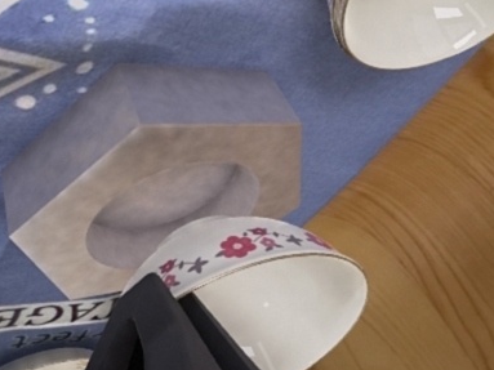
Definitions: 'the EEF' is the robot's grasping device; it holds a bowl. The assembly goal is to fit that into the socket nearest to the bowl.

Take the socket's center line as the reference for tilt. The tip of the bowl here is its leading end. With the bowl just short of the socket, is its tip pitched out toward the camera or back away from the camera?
Back away from the camera

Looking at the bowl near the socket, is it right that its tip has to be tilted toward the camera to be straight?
Yes

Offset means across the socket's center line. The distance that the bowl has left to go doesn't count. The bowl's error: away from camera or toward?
Toward the camera.

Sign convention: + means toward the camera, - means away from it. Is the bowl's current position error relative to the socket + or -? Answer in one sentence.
The error is +.
